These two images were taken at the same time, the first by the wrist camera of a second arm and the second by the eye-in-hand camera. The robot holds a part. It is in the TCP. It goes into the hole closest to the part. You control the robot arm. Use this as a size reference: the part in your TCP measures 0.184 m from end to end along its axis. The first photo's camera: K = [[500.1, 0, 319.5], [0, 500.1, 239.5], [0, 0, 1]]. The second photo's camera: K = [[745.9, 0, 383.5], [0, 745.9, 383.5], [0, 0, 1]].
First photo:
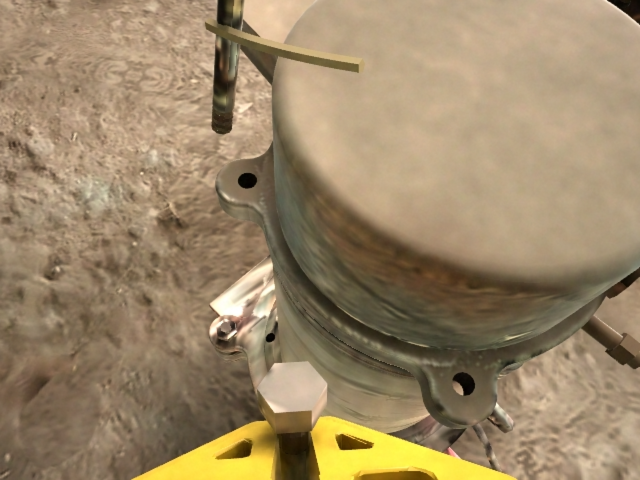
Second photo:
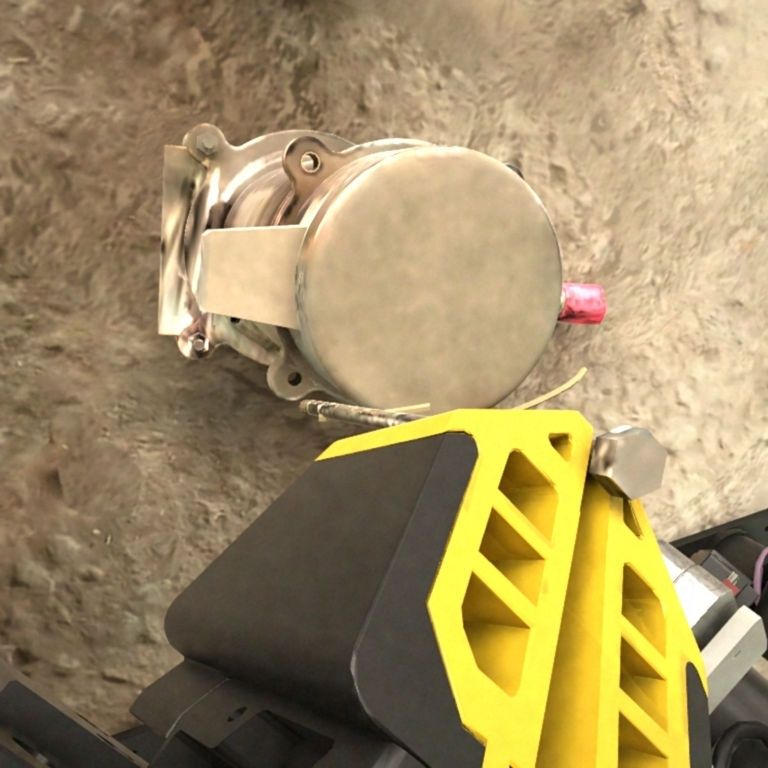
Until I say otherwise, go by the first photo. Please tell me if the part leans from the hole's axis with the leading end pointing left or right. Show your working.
Leading end at (221, 128)
30 mm back along its center line: (229, 22)
If it were straight, that would be at (201, 31)
The difference has a component of 28.8 px right
At about 4.9 px/mm, that's 28.8 / 4.9 = 5.9 mm
Its tail end leans asin(5.9 / 30) = 11° that way, so its leading end points left
Answer: Left

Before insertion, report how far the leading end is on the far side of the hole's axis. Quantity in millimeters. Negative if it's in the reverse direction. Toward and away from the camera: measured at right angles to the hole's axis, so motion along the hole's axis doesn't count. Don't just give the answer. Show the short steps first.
The first photo: leading end at (221, 128), hole at (247, 180)
The second photo: leading end at (305, 406), hole at (294, 379)
Let g be the gap along the axis, d the offset away from the first photo's camera, and s the offset to the right in the first photo
s ≈ -4.5 mm
In the first photo it looks 14.1 mm out along the axis: 0.57 g + 0.82 d + 0.02 s = 14.1
In the second photo it looks 10.4 mm out along the axis: 0.3 g - 0.93 d - 0.2 s = 10.4
Solving: g = 27.0 mm, d = -1.5 mm
Answer: -1.5
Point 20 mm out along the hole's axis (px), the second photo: (305, 390)
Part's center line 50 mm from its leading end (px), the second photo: (347, 413)
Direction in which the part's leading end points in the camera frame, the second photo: [-0.36, -0.02, 0.93]
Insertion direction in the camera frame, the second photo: [-0.32, -0.23, 0.92]
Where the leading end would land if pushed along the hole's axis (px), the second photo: (291, 389)
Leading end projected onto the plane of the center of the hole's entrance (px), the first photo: (233, 186)

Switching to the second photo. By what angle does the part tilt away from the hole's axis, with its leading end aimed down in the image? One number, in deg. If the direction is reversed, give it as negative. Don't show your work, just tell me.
12
